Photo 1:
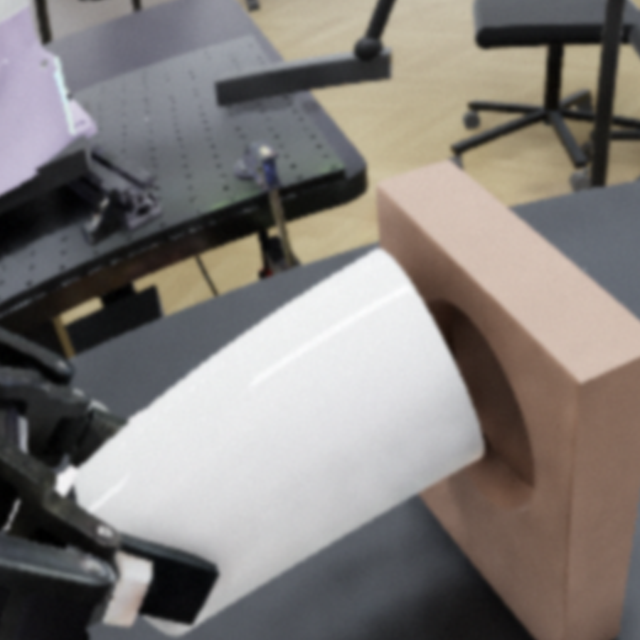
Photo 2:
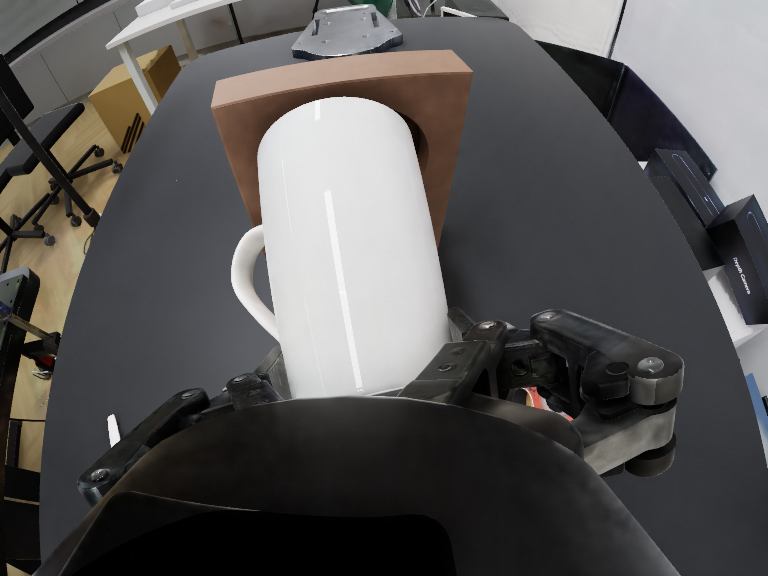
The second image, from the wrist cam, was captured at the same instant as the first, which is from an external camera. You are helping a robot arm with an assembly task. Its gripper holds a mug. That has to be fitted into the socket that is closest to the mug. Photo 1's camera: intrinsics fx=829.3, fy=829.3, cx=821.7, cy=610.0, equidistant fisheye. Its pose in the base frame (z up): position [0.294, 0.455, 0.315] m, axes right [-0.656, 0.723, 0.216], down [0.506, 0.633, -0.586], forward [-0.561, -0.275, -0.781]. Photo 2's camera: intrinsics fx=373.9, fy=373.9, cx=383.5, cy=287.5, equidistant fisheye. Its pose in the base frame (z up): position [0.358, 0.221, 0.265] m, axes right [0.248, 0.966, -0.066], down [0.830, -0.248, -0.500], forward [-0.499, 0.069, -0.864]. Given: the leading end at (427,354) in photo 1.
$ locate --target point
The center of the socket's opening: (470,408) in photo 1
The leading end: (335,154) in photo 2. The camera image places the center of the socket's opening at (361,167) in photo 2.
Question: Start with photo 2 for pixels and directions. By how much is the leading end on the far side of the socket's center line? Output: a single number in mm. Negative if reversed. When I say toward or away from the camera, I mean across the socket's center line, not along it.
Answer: -22.2

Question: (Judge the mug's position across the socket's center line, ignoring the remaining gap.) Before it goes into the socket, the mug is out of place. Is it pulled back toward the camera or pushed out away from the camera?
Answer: Pulled back

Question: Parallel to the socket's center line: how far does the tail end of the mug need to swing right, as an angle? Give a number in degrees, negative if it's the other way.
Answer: 5

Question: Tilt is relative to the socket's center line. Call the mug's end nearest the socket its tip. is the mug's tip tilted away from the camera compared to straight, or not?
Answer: no

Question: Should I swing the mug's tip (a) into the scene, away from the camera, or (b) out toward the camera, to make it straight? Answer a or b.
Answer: a
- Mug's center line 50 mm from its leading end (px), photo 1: (306,427)
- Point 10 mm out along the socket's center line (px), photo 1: (447,419)
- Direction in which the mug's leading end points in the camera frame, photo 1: [0.74, -0.55, 0.39]
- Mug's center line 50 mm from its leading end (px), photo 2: (348,232)
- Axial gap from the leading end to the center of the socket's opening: 8.4 mm
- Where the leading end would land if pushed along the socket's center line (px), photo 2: (333,146)
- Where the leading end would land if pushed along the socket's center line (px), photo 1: (447,345)

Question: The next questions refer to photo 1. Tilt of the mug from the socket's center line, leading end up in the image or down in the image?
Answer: Up

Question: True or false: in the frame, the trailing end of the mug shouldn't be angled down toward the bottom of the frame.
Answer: True
